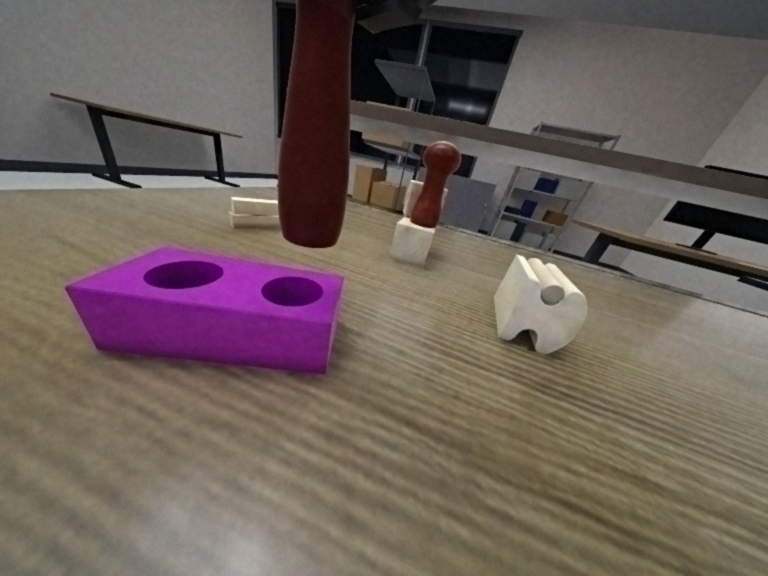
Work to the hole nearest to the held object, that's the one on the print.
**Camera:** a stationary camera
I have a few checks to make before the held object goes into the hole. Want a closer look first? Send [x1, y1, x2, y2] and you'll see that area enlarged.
[100, 0, 570, 470]
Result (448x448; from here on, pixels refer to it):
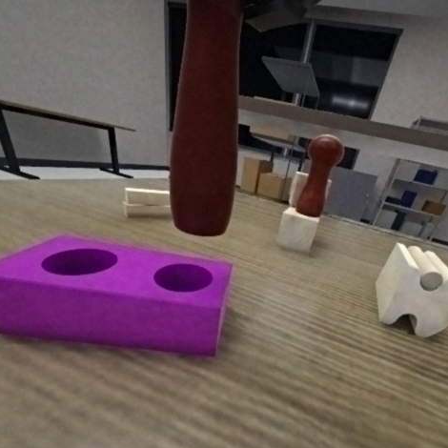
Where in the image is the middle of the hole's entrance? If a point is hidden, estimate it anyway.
(184, 276)
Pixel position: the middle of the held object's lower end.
(200, 227)
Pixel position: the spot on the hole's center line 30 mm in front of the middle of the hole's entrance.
(186, 188)
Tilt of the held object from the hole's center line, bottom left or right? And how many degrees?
Left, 0.5 deg
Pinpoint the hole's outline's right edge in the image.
(212, 277)
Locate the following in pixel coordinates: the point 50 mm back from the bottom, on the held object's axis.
(215, 11)
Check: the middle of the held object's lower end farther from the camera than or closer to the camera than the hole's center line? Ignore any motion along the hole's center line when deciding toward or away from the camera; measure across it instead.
Farther
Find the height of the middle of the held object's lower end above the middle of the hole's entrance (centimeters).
1.79 cm
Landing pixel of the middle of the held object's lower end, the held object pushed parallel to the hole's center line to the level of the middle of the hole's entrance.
(198, 274)
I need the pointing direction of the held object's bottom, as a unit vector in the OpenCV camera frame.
[-0.22, 0.85, 0.48]
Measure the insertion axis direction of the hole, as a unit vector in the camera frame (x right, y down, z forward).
[-0.21, 0.86, 0.47]
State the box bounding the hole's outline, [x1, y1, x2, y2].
[153, 263, 212, 292]
